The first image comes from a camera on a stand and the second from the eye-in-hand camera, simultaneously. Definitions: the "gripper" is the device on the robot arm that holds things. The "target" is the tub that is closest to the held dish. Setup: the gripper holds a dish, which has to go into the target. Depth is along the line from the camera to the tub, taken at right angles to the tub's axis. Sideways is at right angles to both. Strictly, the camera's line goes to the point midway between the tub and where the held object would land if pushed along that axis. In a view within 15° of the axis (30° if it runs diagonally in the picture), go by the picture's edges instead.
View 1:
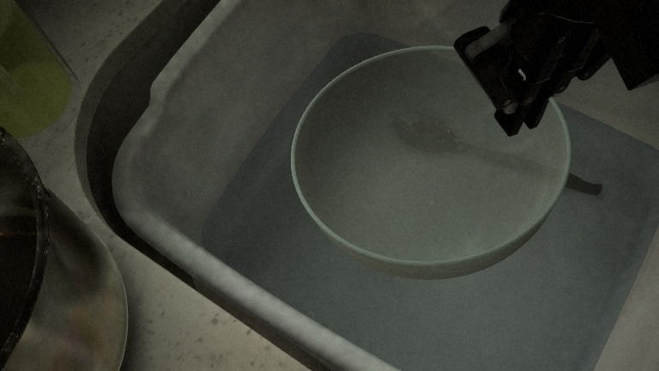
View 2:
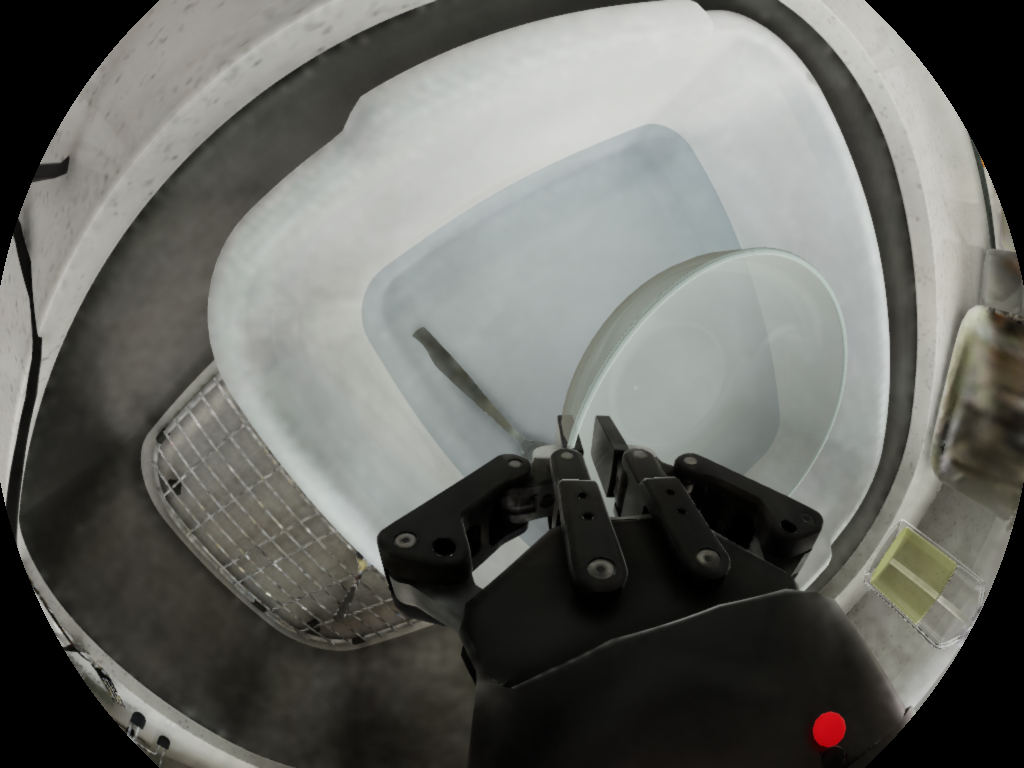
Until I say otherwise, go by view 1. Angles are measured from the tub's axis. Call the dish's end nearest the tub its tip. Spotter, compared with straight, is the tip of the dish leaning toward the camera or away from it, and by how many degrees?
Toward the camera, 7°

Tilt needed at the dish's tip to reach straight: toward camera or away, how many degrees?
Away, 7°

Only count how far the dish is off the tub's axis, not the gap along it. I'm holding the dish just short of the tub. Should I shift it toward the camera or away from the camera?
I should shift it away from the camera.

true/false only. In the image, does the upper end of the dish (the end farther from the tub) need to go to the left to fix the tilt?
false

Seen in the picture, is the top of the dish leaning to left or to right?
left
